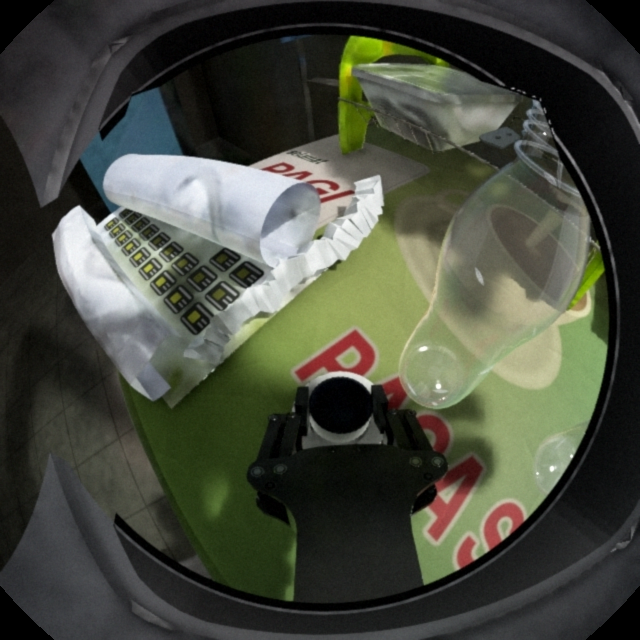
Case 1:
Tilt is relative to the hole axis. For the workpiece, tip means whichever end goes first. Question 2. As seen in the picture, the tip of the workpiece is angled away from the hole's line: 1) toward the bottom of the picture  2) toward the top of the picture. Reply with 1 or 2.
1
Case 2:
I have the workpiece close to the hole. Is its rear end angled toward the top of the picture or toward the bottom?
Top
